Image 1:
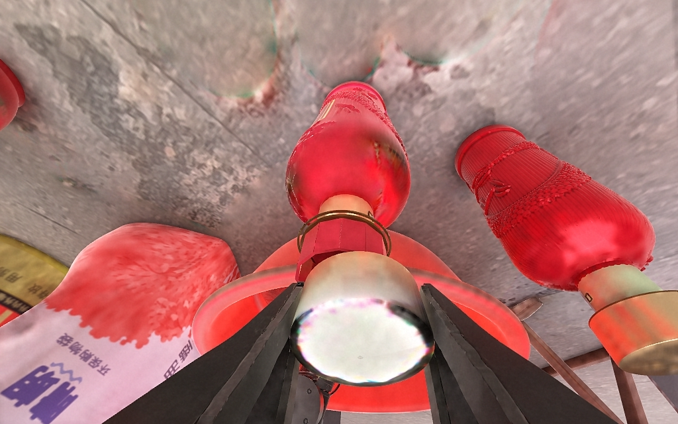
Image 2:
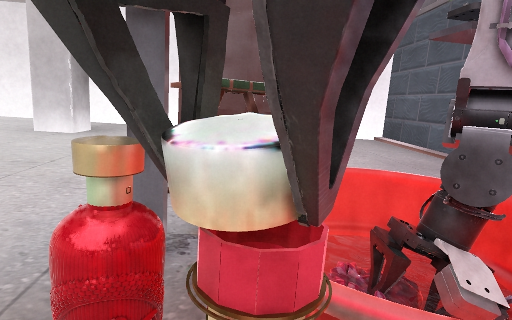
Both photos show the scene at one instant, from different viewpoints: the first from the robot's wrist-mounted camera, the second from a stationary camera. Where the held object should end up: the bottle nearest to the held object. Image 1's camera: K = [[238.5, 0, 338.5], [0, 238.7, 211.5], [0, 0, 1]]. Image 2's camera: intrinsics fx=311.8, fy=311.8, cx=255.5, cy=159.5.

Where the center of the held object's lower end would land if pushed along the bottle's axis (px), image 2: (243, 214)

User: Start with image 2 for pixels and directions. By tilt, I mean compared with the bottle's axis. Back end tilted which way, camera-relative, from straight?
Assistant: Toward the camera.
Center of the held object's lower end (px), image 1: (359, 295)
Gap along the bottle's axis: 6 mm
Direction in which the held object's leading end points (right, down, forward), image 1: [0.08, -0.47, 0.88]

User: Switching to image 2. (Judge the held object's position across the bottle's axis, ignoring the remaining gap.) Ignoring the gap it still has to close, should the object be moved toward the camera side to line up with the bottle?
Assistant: Yes
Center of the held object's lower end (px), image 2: (244, 195)
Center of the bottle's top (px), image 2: (263, 220)
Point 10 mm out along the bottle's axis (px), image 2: (265, 189)
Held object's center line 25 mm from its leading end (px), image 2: (241, 118)
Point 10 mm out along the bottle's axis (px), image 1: (339, 302)
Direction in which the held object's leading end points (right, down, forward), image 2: [0.03, 0.95, 0.32]
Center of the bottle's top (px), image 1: (341, 281)
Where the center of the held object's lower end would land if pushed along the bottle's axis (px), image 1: (359, 282)
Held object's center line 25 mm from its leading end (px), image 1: (359, 358)

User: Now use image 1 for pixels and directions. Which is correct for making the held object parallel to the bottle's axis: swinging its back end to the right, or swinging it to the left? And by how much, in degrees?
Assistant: 0°
